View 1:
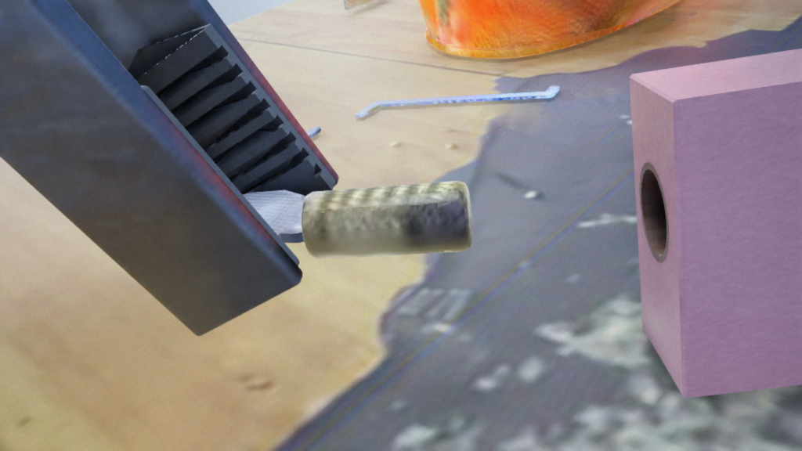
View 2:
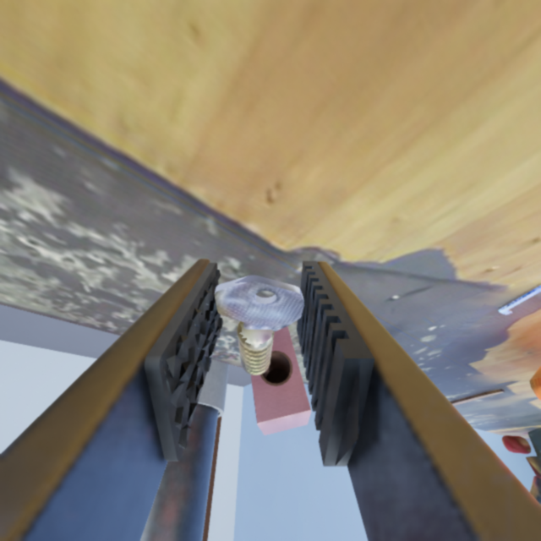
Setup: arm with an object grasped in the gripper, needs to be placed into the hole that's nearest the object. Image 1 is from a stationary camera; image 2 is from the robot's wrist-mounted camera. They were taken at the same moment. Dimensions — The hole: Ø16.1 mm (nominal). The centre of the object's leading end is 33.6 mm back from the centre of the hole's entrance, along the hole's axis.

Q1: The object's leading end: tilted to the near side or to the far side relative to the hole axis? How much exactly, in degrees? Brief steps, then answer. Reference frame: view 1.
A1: Leading end at (470, 215)
30 mm back along its center line: (306, 225)
If it were straight, that would be at (303, 238)
The difference has a component of 3.4 px to the far side
At about 1.18 px/mm, that's 3.4 / 1.18 = 2.9 mm
Its back end leans asin(2.9 / 30) = 6° that way, so its leading end points to the near side
So: Near side, 6°
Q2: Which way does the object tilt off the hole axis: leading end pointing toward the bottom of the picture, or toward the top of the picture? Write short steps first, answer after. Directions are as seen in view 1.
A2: Leading end at (470, 215)
30 mm back along its center line: (306, 225)
If it were straight, that would be at (303, 238)
The difference has a component of 12.5 px toward the top of the picture
At about 5.55 px/mm, that's 12.5 / 5.55 = 2.3 mm
Its back end leans asin(2.3 / 30) = 4° that way, so its leading end points toward the bottom of the picture
So: Down
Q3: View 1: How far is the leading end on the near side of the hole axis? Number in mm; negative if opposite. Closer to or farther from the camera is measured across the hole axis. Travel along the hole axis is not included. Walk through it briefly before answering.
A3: View 1: leading end at (470, 215), hole at (653, 212)
View 2: leading end at (255, 360), hole at (275, 367)
Let g be the gap along the axis, d the offset away from view 1's camera, and s the offset downward in view 1
s ≈ -4.0 mm
In view 1 it looks 30.0 mm out along the axis: 0.97 g + 0.24 d = 30.0
In view 2 it looks -7.9 mm across the axis (right is positive): 0.92 d - 0.4 s = -7.9
Solving: g = 33.5 mm, d = -10.3 mm
So: +10.3
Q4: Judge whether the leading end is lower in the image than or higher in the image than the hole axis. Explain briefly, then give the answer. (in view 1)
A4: Leading end at (470, 215), hole at (653, 212)
Gap along the axis ≈ 33.6 mm
Pushed straight in, it lands at (665, 188)
Its miss has a component of 22.2 px toward the top of the picture
Scale that way ≈ 5.61 px/mm
Offset = 22.2 / 5.61 = 4.0 mm
So: Higher
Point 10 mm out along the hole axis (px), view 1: (598, 220)
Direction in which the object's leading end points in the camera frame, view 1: [0.98, -0.06, -0.18]
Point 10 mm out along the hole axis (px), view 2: (274, 360)
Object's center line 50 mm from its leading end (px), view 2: (255, 288)
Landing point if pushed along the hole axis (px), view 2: (263, 385)
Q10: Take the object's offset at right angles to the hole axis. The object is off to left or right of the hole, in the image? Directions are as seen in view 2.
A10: Left
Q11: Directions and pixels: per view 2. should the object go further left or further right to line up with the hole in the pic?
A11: further right
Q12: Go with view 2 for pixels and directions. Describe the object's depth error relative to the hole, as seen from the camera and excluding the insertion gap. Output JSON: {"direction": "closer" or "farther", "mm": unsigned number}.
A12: {"direction": "closer", "mm": 7.0}
